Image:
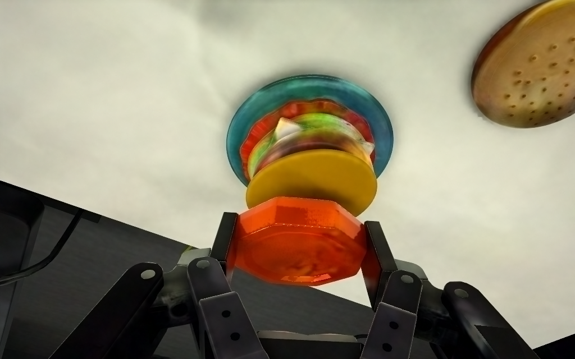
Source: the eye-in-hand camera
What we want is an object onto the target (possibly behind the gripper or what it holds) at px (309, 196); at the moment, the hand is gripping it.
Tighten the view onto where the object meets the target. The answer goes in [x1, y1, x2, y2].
[160, 80, 430, 350]
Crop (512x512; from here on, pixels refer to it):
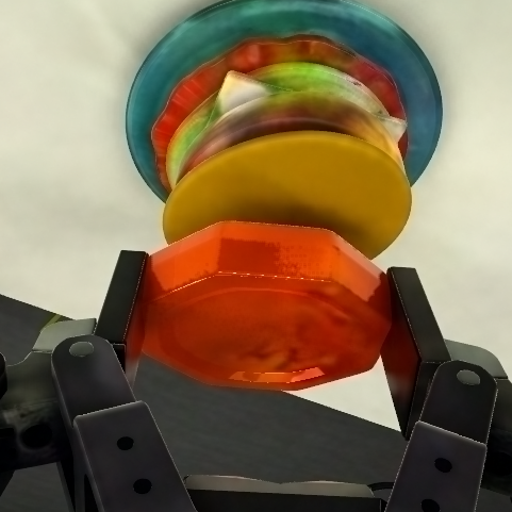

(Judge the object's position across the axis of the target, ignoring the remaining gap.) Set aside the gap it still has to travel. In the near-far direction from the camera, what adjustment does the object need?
Move it nearer the camera.

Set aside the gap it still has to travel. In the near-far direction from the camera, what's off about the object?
It's too far from the camera.

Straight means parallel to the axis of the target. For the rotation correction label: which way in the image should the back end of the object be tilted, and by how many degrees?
Right, 2°

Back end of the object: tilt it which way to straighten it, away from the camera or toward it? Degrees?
Toward the camera, 8°

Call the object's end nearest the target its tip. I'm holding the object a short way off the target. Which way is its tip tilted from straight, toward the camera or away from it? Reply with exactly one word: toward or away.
toward
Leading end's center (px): (263, 289)
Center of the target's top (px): (283, 220)
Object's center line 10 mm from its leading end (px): (262, 323)
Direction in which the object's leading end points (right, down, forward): [0.05, -0.78, 0.62]
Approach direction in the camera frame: [0.02, -0.69, 0.73]
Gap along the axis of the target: 21.0 mm
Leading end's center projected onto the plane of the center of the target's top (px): (263, 231)
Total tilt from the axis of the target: 8 degrees
